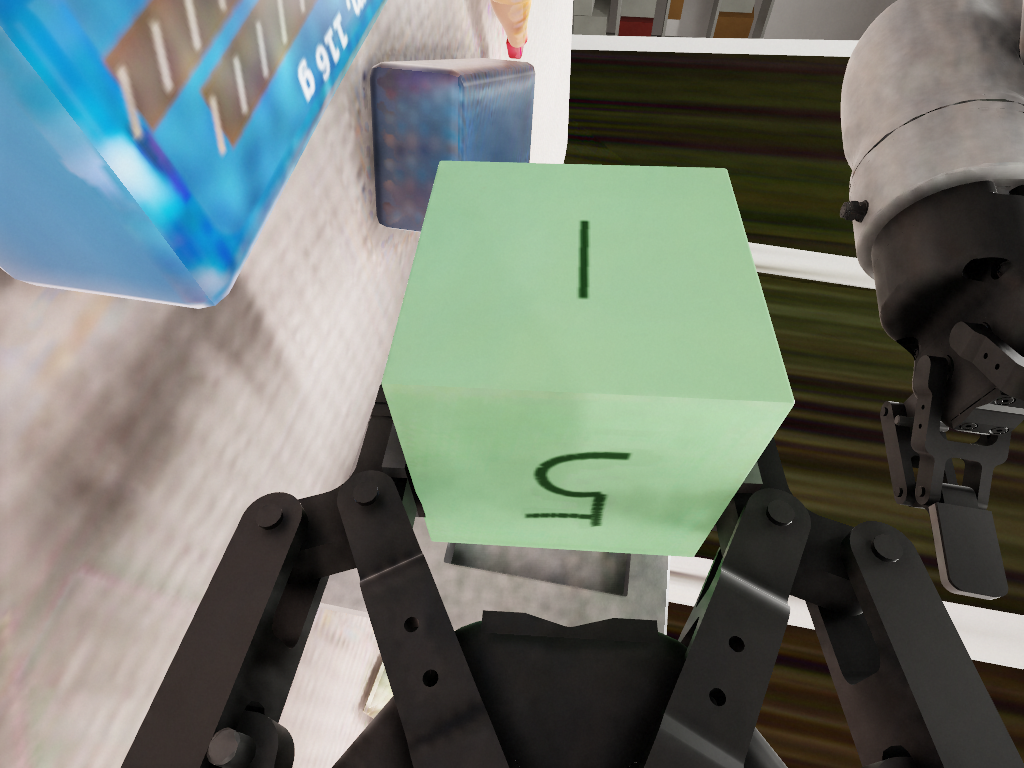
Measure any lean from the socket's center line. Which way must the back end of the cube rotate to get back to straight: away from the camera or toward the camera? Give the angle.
Toward the camera, 8°

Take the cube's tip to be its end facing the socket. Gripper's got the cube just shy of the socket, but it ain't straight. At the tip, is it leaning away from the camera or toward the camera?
Toward

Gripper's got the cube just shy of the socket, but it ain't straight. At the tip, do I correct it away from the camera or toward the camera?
Away

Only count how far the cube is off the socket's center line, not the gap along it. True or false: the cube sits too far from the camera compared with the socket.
False

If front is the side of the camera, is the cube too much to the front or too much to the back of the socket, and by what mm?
Too much to the front, 6.6 mm.

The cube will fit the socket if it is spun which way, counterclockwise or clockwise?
clockwise

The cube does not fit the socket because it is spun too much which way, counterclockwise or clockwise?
counterclockwise

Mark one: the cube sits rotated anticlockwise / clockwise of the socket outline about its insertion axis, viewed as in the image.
anticlockwise

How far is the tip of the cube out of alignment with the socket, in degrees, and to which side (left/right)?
2 degrees, left

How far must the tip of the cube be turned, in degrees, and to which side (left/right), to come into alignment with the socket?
2 degrees, right

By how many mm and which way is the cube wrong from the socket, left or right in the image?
4.6 mm right
